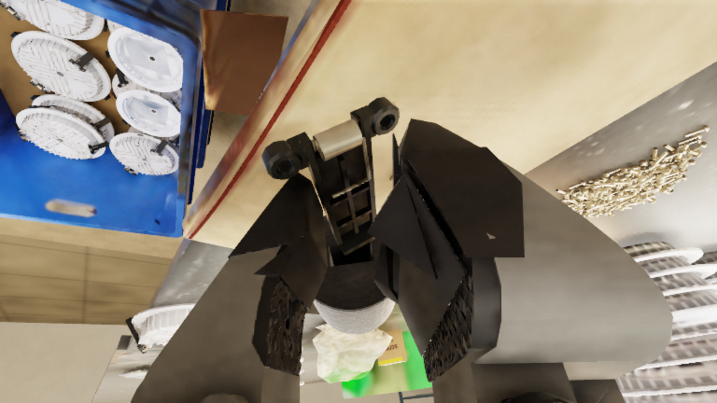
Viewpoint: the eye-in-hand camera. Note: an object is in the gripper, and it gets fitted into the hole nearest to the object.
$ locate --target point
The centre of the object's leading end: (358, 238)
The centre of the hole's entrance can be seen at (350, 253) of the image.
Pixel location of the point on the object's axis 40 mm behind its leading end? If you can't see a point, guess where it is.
(342, 158)
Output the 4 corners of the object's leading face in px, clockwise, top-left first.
(335, 240), (371, 221), (381, 235), (343, 256)
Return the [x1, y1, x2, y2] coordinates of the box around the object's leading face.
[335, 221, 381, 256]
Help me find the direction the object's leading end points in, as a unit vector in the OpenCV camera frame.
[0.09, 0.56, 0.82]
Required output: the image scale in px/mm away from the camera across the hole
2.4
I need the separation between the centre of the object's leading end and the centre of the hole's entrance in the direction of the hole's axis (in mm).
11.8 mm
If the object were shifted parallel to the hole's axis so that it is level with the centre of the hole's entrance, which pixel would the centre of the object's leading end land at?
(359, 252)
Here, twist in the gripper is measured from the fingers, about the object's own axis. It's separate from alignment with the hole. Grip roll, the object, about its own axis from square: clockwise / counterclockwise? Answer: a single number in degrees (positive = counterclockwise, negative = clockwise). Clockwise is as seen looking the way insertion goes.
27
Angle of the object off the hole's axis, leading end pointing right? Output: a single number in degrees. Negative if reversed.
4
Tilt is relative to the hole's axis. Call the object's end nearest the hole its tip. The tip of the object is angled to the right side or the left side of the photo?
It is angled to the right side.
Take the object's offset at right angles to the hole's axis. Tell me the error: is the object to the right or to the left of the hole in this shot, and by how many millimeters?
To the right, 3.2 millimeters
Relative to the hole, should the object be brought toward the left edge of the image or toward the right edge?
It should be brought toward the left edge.
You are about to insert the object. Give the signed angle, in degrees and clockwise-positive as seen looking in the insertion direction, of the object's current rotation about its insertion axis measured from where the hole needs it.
-21°
